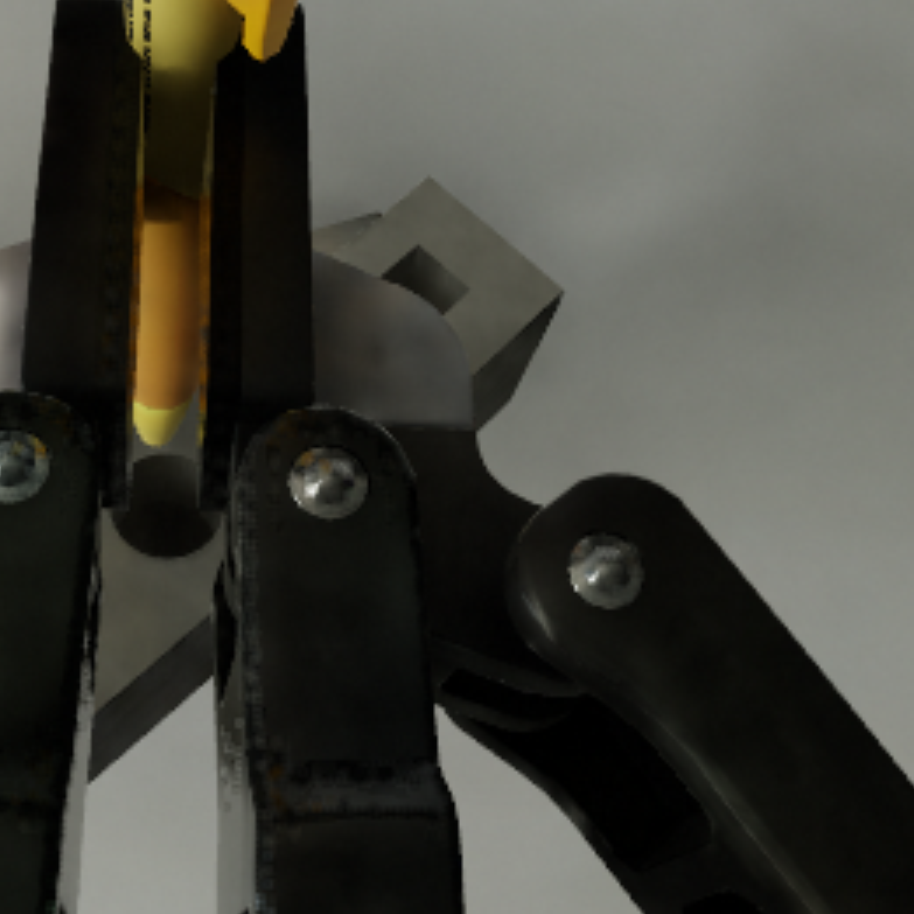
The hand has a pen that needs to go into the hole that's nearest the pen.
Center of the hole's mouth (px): (166, 505)
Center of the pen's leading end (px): (156, 431)
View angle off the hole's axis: 22 degrees
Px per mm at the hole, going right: 7.6
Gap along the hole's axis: 13.0 mm
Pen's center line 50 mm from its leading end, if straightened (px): (165, 206)
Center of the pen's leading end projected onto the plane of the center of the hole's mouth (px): (155, 473)

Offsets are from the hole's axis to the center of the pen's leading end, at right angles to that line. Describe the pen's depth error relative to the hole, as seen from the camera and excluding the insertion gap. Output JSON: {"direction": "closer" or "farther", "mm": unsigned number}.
{"direction": "farther", "mm": 4.5}

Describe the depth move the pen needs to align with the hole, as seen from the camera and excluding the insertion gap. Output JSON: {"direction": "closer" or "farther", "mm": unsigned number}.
{"direction": "closer", "mm": 4.5}

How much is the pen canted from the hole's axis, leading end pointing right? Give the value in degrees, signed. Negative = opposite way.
-1
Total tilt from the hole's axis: 1 degree
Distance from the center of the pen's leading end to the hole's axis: 4.9 mm
